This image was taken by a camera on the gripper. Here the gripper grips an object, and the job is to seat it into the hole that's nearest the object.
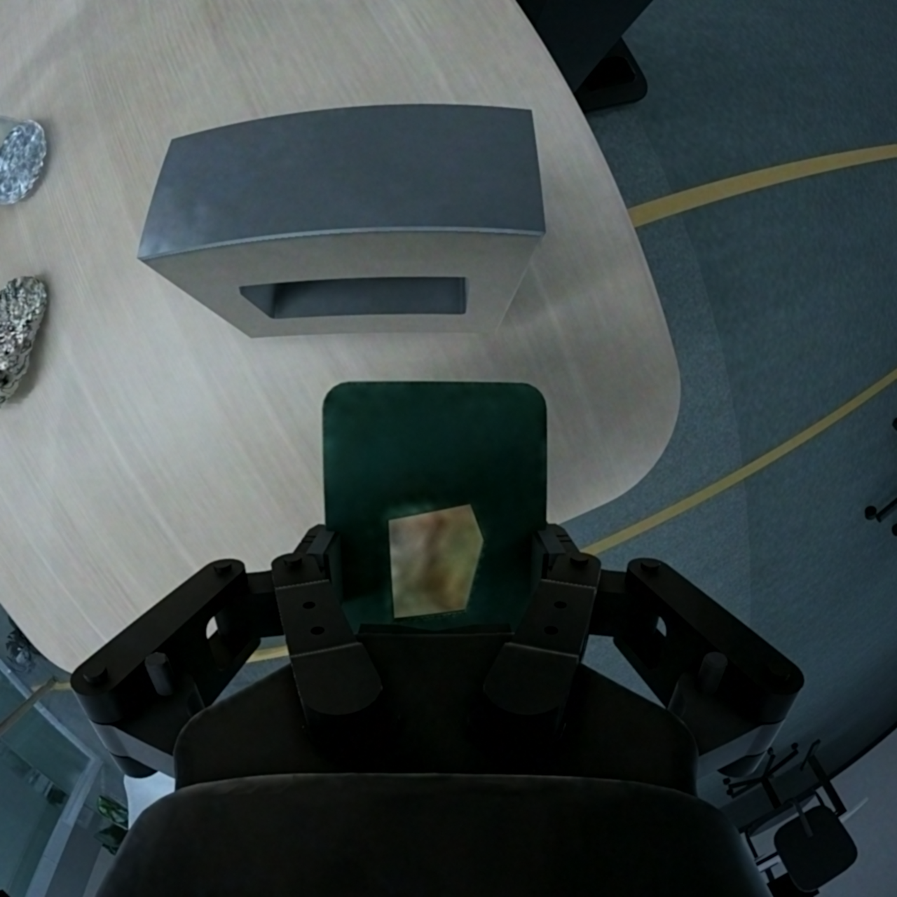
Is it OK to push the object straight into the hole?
No. Move the object 2.68 cm left. Then slide it straight in.
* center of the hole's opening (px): [356, 298]
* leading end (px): [433, 383]
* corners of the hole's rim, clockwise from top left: [233, 287], [473, 277], [464, 314], [269, 319]
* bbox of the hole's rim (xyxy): [233, 277, 473, 319]
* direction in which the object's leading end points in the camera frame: [-0.01, -1.00, 0.00]
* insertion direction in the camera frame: [0.00, -1.00, 0.03]
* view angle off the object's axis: 82 degrees
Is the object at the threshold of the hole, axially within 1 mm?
no
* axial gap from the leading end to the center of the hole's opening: 2.92 cm
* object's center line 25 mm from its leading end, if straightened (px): [433, 458]
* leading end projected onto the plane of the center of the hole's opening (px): [434, 301]
